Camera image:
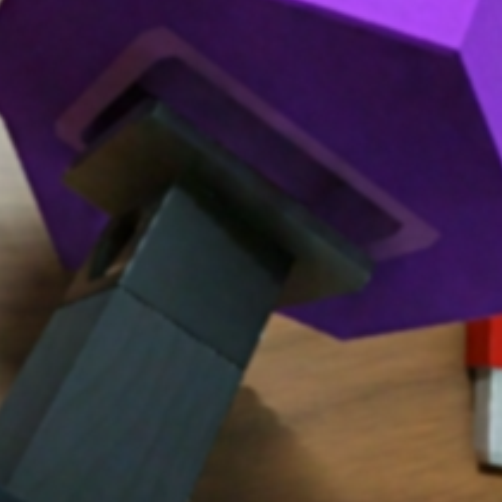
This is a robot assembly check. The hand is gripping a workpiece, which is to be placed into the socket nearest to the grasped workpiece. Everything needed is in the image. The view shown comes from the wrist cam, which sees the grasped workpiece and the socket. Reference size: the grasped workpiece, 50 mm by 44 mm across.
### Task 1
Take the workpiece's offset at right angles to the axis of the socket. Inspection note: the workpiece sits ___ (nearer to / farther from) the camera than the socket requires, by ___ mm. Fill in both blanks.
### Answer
Farther from, 5.0 mm
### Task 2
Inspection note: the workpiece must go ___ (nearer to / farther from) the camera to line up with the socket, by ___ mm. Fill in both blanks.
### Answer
Nearer to, 5.0 mm
